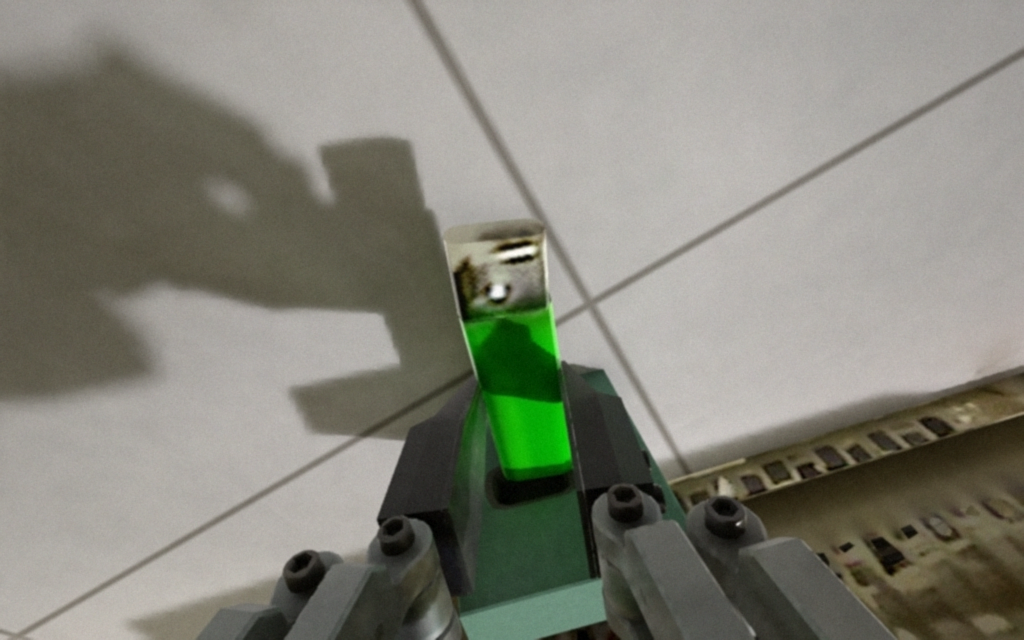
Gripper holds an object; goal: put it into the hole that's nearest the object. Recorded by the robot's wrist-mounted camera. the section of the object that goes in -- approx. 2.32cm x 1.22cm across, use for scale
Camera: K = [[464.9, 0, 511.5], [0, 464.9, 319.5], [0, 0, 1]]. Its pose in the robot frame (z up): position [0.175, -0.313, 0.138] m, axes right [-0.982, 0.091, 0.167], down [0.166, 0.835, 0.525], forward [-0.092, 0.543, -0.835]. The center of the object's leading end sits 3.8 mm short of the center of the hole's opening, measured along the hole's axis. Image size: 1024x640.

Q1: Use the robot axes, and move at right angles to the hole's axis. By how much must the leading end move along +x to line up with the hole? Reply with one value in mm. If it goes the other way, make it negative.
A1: +3.4

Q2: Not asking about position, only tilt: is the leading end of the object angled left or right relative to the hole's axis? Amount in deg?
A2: 1° right

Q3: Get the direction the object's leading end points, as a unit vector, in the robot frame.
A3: [-0.07, 1.00, 0.01]

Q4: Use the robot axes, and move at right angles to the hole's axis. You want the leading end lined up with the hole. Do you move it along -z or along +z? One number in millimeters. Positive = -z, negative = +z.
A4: -3.0

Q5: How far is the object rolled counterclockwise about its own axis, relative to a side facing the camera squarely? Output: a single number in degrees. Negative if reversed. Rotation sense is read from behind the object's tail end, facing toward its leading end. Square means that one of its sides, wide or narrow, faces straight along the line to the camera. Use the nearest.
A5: -3

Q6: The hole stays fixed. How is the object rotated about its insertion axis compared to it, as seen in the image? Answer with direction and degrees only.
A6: clockwise 7 degrees

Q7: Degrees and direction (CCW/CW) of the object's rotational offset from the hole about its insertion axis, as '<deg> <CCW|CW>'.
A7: 7 CW

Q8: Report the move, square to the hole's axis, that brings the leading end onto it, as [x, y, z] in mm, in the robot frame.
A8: [3.4, 0.2, 3.0]

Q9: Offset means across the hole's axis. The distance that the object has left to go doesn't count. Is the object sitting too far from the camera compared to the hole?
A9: Yes

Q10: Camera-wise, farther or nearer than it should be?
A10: Farther

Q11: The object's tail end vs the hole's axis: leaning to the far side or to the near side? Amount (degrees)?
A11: 0°

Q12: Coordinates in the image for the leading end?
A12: (537, 462)

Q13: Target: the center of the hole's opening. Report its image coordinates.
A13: (530, 479)

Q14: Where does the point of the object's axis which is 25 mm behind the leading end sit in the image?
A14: (526, 405)

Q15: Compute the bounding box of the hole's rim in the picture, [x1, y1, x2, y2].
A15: [492, 456, 570, 504]

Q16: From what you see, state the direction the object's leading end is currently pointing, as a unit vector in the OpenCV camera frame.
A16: [0.16, 0.82, 0.54]

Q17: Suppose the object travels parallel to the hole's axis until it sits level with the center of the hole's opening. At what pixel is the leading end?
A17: (539, 469)

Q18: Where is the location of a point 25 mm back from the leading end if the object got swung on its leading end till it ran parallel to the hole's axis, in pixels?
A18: (528, 405)
